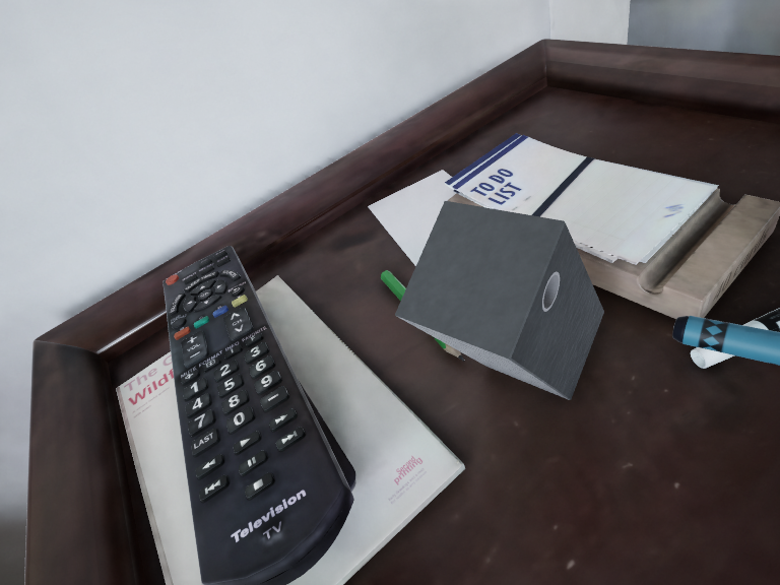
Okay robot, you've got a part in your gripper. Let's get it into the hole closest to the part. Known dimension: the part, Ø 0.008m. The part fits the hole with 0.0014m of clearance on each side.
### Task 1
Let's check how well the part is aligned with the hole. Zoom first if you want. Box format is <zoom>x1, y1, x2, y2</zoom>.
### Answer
<zoom>450, 160, 780, 490</zoom>
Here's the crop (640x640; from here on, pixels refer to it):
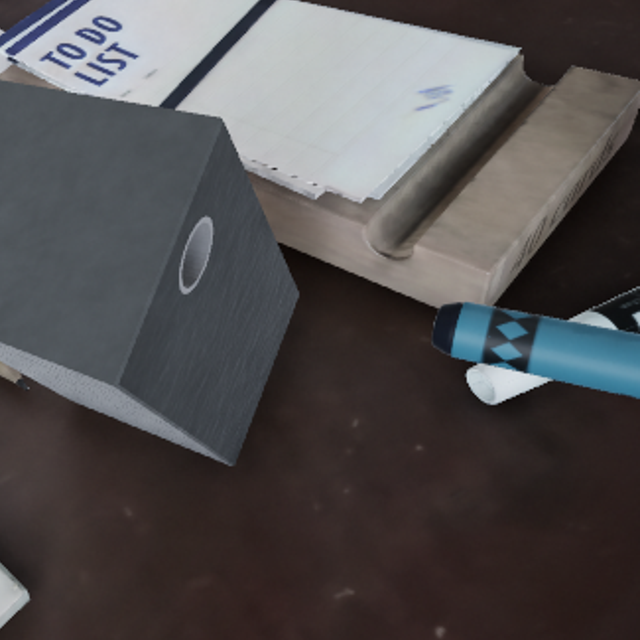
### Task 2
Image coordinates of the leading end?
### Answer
(433, 324)
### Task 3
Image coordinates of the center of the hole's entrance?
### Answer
(196, 255)
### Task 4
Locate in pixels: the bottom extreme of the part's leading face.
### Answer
(427, 347)
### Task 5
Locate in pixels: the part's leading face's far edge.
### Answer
(436, 325)
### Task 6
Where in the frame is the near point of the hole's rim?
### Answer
(185, 252)
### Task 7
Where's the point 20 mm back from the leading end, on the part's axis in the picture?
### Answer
(614, 361)
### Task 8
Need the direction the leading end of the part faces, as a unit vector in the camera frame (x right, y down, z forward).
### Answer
[-0.76, -0.19, 0.62]
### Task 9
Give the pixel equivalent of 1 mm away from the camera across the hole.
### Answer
2.0
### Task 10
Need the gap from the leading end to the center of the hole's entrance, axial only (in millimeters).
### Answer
32.7 mm
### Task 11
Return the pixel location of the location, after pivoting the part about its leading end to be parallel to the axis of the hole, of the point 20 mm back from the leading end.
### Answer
(610, 372)
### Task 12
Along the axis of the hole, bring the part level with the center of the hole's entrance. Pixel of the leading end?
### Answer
(207, 262)
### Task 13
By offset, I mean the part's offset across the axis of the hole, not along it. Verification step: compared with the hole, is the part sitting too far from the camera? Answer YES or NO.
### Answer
YES
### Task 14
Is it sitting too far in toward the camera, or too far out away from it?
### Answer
Too far out away from it
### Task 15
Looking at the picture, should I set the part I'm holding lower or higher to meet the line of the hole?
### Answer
higher
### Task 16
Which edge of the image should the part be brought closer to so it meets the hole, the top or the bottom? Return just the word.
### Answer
top
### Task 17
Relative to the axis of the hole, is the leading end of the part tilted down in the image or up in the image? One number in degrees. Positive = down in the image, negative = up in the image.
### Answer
4.4
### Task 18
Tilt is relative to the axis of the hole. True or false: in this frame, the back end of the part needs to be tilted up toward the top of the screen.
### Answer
False
